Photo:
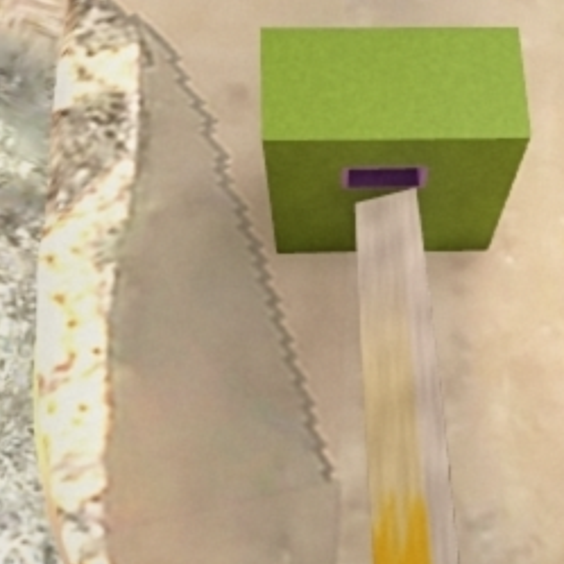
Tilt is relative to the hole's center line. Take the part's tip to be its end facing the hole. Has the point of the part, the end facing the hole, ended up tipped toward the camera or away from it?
Away from it

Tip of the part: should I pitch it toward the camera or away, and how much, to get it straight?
Toward, 10°

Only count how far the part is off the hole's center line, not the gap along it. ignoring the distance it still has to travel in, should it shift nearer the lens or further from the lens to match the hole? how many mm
further from the lens, 3 mm

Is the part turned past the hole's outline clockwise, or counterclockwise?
counterclockwise

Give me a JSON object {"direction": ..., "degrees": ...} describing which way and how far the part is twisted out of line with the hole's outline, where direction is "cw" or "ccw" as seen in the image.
{"direction": "ccw", "degrees": 16}
